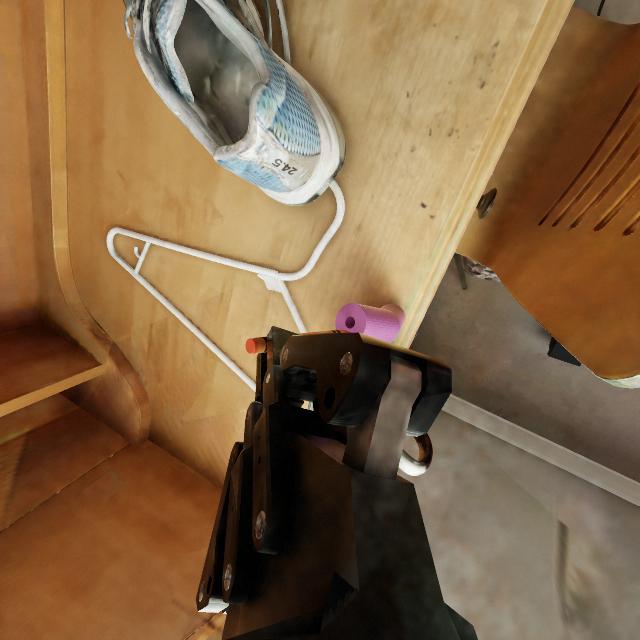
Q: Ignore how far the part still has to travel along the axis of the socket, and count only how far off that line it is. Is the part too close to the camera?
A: Yes.
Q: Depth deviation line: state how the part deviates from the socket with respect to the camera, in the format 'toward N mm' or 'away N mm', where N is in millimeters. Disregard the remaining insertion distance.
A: toward 4.2 mm
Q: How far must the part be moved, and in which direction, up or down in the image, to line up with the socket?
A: 8.4 mm up
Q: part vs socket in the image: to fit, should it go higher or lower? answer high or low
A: high
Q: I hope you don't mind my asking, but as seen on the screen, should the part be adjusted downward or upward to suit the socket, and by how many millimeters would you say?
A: Upward, 8.4 mm
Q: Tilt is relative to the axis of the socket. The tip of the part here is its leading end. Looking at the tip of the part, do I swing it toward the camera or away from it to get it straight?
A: Toward
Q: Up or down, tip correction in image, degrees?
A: Down 6.4°
